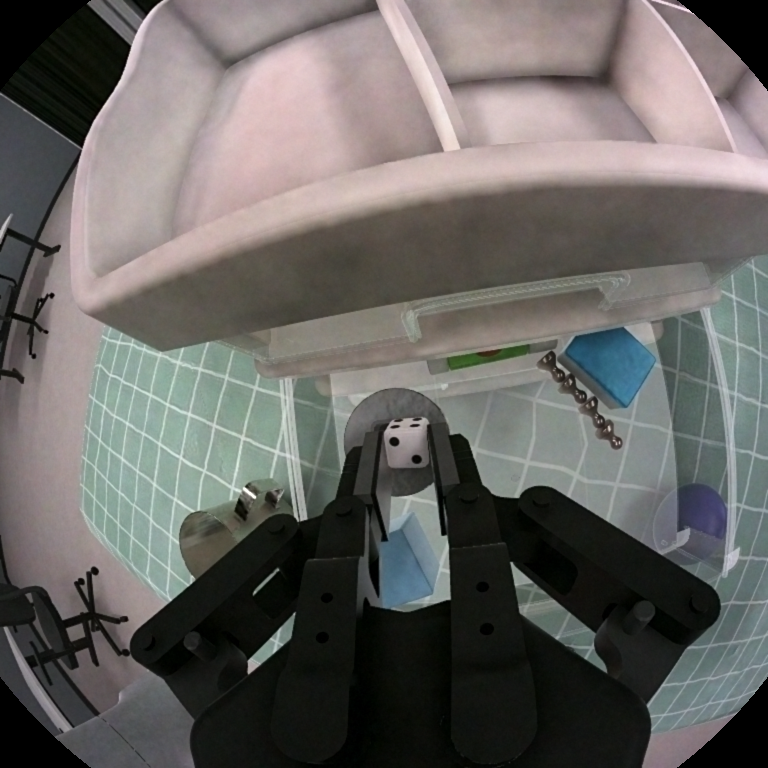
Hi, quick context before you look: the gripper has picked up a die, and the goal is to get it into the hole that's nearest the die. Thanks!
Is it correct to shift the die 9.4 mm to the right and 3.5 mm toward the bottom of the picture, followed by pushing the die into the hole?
No. That move goes the wrong way. Tilt the die's rear end 20 deg toward the top of the picture, pivoting on its leading end. Twist it 2 deg anticlockwise, as seen from its rear end. Move the die 9.4 mm to the left and 3.5 mm toward the bottom of the picture. Then push it straight in.
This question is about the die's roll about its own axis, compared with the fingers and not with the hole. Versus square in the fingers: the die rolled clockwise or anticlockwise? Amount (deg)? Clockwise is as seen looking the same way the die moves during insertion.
Clockwise, 1 deg
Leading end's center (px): [411, 435]
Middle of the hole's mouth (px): [395, 442]
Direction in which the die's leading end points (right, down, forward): [0.21, -0.21, 0.95]
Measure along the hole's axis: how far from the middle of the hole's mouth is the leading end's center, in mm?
Unclear when looking along the axis: roughly 9 to 25 mm. A side view would help.
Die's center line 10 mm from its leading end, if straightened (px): [407, 435]
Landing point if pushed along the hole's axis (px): [416, 434]
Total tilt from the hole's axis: 20 deg
